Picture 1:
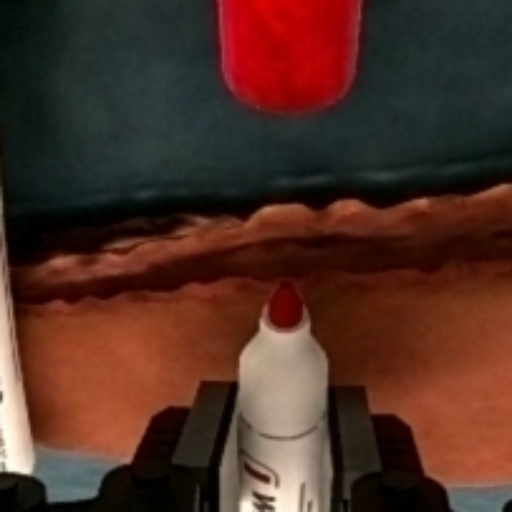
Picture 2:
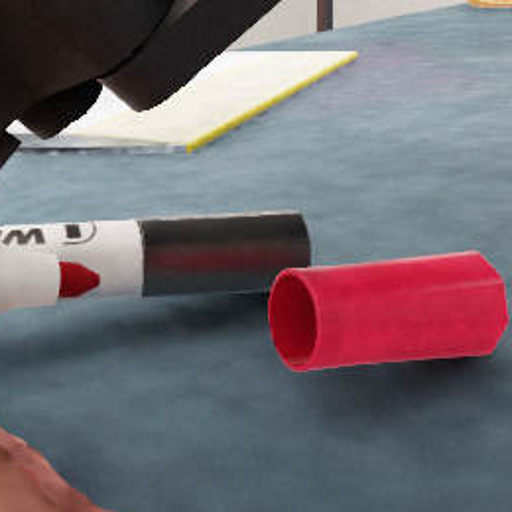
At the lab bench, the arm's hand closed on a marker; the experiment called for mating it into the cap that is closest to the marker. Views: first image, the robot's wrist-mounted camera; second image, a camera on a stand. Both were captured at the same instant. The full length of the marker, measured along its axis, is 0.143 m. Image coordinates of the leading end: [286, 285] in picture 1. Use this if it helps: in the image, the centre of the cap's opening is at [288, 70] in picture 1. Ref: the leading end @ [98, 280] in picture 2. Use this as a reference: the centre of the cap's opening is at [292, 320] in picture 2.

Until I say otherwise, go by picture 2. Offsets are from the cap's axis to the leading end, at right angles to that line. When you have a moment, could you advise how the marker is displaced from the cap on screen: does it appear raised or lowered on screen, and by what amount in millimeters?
Raised, 7.5 mm
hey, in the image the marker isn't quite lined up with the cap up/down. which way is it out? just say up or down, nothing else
up
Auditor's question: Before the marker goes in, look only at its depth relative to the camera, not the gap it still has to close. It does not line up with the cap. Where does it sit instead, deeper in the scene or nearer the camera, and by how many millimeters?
Nearer the camera, 3.0 mm
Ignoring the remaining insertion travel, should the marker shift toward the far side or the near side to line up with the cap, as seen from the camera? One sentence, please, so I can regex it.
It should shift toward the far side.
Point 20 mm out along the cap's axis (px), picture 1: [286, 191]
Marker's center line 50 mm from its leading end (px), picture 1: [279, 481]
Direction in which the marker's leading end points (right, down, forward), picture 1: [0.02, -0.67, -0.74]
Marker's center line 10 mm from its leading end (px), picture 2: [22, 279]
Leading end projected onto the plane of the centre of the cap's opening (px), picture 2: [297, 265]
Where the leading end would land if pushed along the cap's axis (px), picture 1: [289, 118]
